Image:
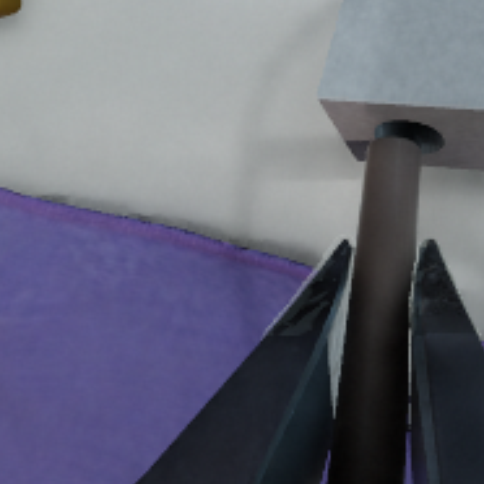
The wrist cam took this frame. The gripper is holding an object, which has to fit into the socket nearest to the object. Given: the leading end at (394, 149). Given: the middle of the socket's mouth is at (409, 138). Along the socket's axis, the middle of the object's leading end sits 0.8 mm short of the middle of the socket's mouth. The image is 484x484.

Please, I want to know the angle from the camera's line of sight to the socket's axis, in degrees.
70°
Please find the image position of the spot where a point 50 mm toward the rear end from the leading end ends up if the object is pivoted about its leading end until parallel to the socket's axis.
(346, 442)
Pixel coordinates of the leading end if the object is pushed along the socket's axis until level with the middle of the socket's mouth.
(395, 146)
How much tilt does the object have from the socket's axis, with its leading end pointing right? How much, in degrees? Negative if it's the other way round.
-4
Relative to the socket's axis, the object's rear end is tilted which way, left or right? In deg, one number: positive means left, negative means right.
-4
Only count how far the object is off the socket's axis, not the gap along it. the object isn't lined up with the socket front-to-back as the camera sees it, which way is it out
back, away from the camera
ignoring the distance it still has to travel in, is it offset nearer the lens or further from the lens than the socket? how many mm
further from the lens, 6.0 mm
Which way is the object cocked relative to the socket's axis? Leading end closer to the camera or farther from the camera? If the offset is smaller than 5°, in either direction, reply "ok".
ok
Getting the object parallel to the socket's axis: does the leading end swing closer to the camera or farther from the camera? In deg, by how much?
closer, 3°
